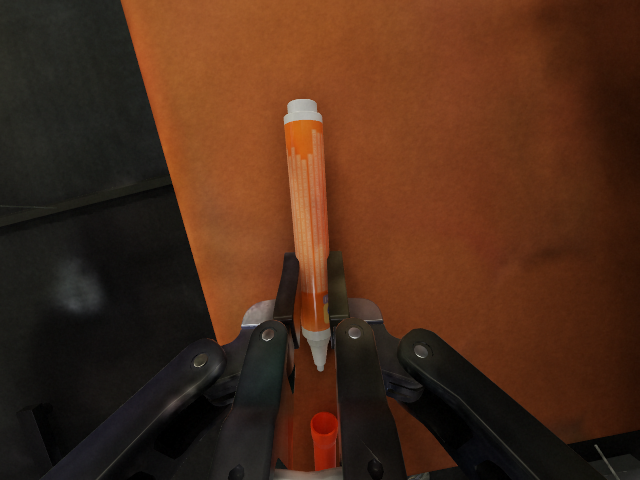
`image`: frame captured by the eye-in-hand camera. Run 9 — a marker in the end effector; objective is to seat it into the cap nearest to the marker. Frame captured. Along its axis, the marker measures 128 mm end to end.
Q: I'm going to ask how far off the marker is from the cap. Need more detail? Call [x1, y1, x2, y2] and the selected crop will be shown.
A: [230, 290, 400, 460]
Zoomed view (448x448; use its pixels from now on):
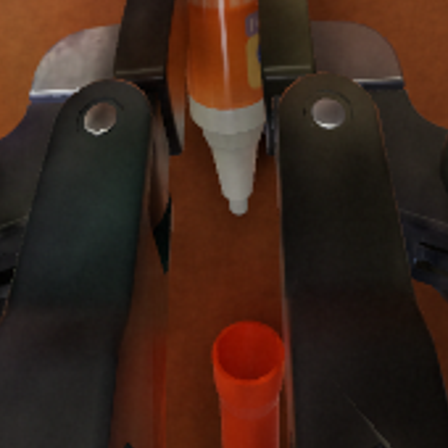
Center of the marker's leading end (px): (238, 210)
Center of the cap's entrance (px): (248, 350)
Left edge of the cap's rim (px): (217, 352)
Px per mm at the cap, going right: 4.9
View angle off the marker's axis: 47 degrees
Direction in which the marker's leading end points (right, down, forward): [0.06, 0.97, 0.23]
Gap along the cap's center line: 2.95 cm
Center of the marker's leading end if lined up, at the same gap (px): (243, 215)
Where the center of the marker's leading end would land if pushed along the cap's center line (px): (243, 344)
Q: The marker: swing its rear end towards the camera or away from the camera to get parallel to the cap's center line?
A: Away
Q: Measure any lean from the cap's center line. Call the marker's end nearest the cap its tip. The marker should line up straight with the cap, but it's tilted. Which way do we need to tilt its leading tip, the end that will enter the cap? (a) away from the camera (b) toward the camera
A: b
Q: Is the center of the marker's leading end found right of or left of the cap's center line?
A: Left
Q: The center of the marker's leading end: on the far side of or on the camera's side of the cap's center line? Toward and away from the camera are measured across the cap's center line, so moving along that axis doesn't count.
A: Far side
